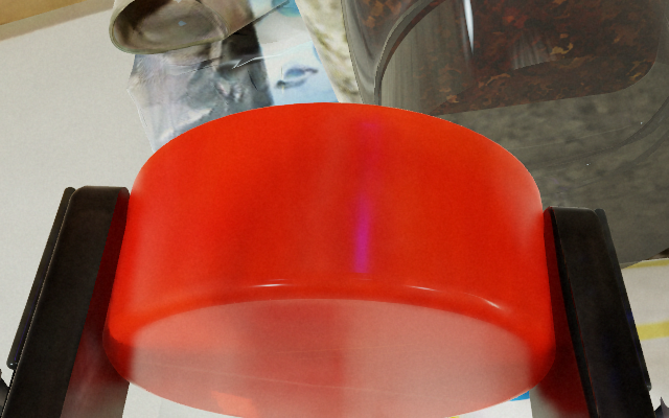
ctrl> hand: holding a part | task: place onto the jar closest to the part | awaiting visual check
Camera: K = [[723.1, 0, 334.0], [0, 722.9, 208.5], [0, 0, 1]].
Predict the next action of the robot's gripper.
Tilt the part's rear end 9 deg toward the viewer, pivoting on its leading end. Shift the part 31.0 mm to the right and 5.6 mm away from the viewer. Then guide it straight on.
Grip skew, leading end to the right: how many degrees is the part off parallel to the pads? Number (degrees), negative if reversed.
0
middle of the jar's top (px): (553, 193)
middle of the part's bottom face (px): (334, 222)
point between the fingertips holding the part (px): (334, 219)
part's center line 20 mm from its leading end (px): (330, 361)
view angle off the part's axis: 62 deg
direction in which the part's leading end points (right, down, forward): [0.03, -0.87, 0.49]
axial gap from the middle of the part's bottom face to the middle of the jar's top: 5.9 mm
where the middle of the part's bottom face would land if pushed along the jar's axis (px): (335, 190)
